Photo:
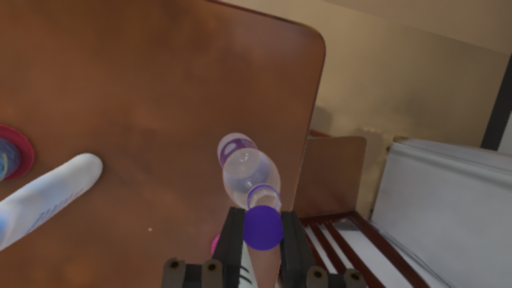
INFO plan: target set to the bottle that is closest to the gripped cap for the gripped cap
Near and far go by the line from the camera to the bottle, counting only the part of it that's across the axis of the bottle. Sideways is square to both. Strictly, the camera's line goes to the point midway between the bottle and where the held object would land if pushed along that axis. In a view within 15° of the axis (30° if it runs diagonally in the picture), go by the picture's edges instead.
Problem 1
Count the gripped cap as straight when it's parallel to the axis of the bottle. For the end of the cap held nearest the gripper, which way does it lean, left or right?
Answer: left
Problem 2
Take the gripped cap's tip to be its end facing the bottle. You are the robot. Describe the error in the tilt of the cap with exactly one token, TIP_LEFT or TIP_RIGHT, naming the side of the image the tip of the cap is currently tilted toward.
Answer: TIP_RIGHT
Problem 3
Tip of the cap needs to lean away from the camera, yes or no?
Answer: No
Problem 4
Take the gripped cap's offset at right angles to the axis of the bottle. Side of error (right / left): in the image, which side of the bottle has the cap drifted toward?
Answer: Left
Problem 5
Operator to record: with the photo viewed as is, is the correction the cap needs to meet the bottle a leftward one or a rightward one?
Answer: Rightward
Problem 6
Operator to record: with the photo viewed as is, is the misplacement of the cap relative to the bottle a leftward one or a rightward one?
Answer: Leftward
